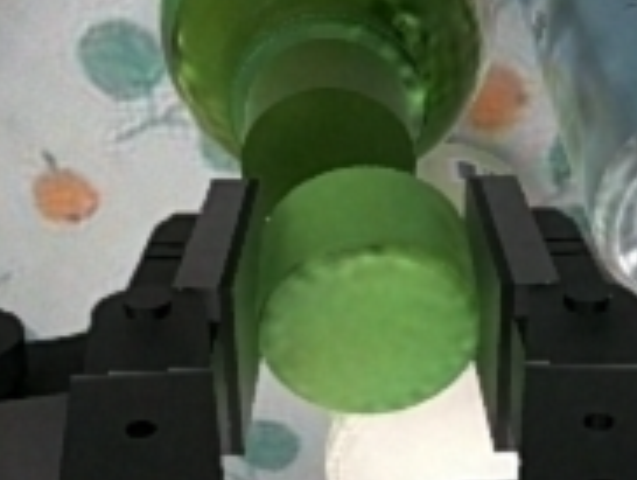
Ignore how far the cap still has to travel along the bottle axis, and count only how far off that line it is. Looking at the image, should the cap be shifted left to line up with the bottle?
Yes
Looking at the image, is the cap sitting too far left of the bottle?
No
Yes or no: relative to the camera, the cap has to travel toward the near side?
Yes
